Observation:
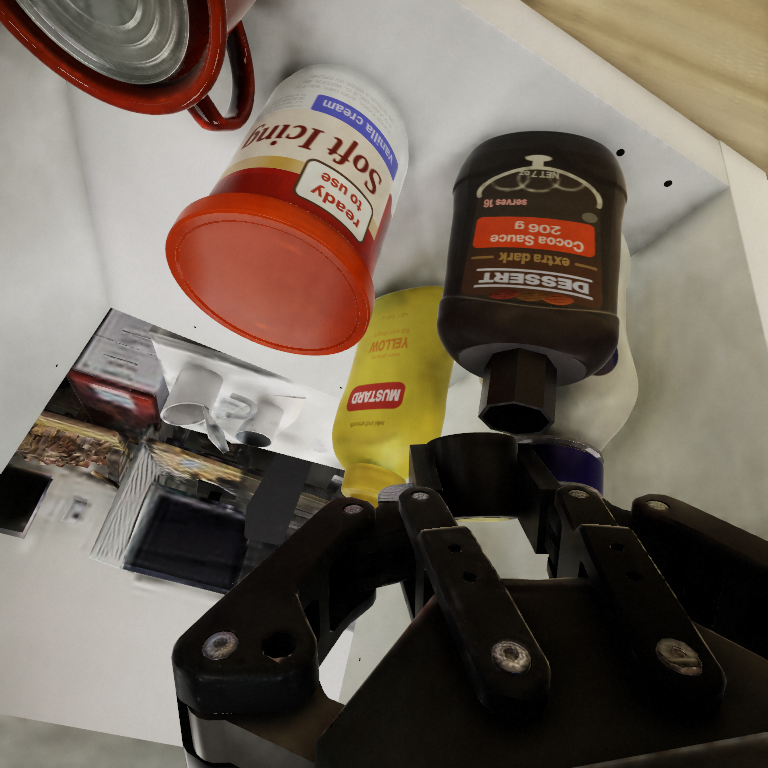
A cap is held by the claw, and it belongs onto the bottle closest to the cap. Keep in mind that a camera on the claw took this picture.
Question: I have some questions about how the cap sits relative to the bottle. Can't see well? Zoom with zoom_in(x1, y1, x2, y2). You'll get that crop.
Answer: zoom_in(340, 310, 610, 580)
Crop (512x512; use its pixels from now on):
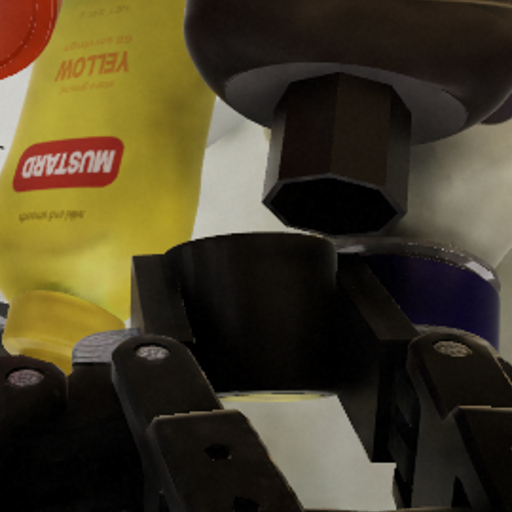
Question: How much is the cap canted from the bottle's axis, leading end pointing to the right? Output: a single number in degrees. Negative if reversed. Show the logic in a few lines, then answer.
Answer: Leading end at (248, 252)
20 mm back along its center line: (256, 361)
If it were straight, that would be at (233, 355)
The difference has a component of 23.3 px to the right
At about 5.72 px/mm, that's 23.3 / 5.72 = 4.1 mm
Its rear end leans asin(4.1 / 20) = 12° that way, so its leading end points to the left
So: -12
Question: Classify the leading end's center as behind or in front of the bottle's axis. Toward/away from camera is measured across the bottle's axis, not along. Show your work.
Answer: Leading end at (248, 252), bottle at (332, 208)
Gap along the axis ≈ 11.0 mm
Pushed straight on, it lands at (255, 201)
Its miss has a component of 3.0 px away from the viewer
Scale that way ≈ 2.41 px/mm
Offset = 3.0 / 2.41 = 1.2 mm
So: behind
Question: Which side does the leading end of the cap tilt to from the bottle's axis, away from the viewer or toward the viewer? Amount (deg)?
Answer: toward, 11°
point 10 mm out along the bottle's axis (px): (327, 256)
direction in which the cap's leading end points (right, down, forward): [-0.01, -0.94, 0.35]
